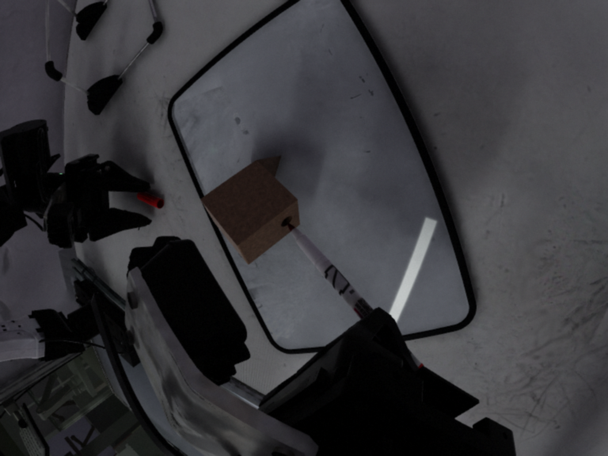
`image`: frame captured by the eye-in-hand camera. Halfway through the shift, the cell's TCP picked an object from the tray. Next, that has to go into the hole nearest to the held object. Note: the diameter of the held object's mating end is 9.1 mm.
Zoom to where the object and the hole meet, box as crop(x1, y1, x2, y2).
crop(250, 160, 350, 260)
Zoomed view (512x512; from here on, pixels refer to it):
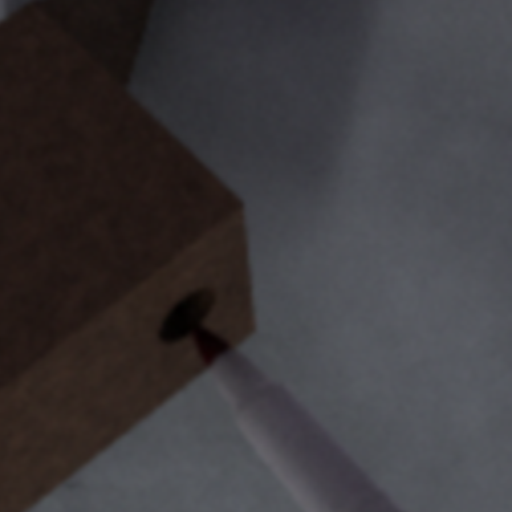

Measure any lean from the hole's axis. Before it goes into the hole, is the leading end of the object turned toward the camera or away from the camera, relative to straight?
away

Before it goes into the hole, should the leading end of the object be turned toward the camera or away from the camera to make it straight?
toward

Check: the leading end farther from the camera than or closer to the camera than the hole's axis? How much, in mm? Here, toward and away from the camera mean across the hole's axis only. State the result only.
Farther, 0.4 mm

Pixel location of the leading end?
(196, 329)

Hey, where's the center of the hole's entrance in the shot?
(187, 315)

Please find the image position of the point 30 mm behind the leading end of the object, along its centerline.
(336, 491)

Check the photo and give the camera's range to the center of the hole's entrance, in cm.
20.2 cm

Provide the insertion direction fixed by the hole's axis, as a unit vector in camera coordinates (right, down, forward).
[-0.66, -0.66, 0.36]

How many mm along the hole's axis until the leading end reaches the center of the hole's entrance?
2.2 mm

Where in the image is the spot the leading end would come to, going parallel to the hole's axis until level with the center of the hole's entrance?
(185, 319)

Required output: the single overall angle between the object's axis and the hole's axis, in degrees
6 degrees
